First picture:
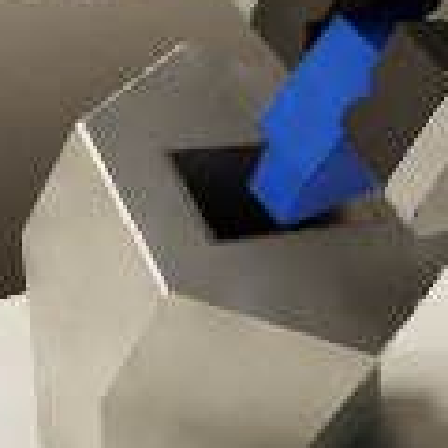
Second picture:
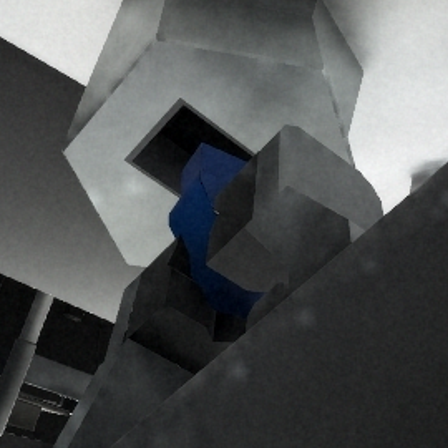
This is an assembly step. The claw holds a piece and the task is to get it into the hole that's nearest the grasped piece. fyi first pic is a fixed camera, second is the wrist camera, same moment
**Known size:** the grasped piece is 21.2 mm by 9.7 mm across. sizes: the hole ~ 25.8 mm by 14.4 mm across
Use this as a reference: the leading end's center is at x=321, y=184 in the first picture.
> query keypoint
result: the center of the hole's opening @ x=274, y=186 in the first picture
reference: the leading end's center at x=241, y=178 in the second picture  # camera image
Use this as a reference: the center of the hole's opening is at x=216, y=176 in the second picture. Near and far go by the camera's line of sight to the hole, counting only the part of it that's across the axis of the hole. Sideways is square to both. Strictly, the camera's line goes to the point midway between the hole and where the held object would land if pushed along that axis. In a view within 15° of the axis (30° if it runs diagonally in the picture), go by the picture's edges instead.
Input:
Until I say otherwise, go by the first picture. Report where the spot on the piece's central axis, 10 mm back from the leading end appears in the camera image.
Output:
x=349, y=127
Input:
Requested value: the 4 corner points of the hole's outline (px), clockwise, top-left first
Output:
x=167, y=151, x=325, y=138, x=378, y=219, x=216, y=241
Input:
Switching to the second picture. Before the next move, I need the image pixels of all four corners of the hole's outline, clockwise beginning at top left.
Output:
x=183, y=104, x=298, y=190, x=244, y=239, x=131, y=161
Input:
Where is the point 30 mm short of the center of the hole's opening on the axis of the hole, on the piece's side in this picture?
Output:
x=210, y=292
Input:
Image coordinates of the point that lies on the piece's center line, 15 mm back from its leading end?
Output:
x=247, y=244
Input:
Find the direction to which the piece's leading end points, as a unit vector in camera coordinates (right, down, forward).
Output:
[-0.07, -0.66, 0.75]
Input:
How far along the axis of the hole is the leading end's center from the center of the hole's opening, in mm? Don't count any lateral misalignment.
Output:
7.6 mm
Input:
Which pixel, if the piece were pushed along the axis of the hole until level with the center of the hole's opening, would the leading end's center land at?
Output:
x=241, y=154
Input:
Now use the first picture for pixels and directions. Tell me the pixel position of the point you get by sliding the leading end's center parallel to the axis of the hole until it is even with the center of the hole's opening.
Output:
x=294, y=224
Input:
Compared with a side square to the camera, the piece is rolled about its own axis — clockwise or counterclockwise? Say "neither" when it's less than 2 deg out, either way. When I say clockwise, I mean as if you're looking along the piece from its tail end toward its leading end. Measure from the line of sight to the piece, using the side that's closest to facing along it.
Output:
clockwise
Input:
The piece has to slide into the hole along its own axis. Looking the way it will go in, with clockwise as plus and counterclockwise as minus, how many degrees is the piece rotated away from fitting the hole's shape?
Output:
-10°
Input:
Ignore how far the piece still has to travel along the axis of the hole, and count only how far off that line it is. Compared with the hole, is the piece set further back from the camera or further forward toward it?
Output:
Further forward
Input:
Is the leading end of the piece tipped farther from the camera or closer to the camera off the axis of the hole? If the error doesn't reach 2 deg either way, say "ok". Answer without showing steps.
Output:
farther
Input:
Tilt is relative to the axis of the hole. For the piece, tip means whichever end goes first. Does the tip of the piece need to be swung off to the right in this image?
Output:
No.
